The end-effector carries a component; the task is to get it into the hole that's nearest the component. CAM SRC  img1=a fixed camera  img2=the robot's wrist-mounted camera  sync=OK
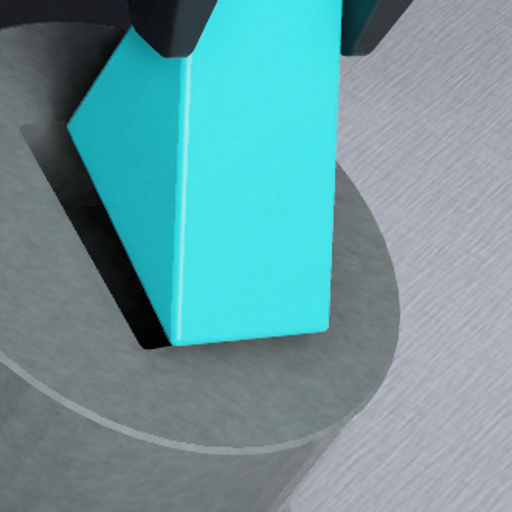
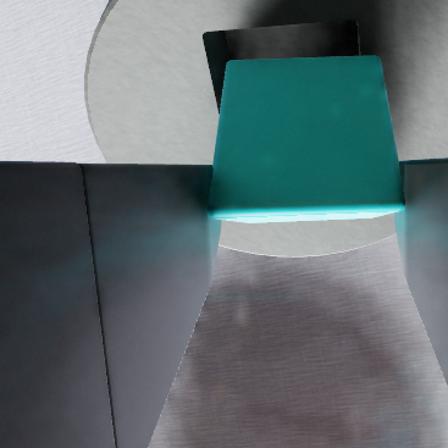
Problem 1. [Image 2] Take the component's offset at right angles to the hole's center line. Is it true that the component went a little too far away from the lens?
Yes
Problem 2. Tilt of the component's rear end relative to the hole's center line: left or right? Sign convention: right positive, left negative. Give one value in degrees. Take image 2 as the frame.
1.1
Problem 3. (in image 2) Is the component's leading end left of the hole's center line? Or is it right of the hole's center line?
Right
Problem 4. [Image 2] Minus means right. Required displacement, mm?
3 mm
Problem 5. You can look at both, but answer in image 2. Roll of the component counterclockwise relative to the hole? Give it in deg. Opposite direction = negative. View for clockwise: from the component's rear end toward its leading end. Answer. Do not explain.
-3.9
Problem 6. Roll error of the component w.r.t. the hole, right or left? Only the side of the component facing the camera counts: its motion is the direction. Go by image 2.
Right
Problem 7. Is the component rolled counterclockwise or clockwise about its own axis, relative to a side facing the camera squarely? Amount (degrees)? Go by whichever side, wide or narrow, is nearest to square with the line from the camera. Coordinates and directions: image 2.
Counterclockwise, 0.9°
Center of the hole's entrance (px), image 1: [159, 224]
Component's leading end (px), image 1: [194, 230]
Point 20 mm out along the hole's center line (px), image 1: [217, 138]
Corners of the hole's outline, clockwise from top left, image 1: [16, 125], [173, 109], [300, 322], [143, 351]
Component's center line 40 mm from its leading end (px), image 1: [324, 54]
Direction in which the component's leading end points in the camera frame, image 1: [-0.53, 0.65, 0.54]
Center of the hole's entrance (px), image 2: [292, 117]
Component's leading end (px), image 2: [307, 142]
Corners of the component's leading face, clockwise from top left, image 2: [225, 57], [380, 52], [375, 212], [245, 218]
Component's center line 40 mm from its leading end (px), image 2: [311, 299]
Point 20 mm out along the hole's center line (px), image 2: [290, 182]
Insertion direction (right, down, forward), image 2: [-0.03, -0.61, 0.79]
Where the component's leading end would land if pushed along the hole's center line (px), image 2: [307, 132]
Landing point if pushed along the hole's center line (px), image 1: [185, 243]
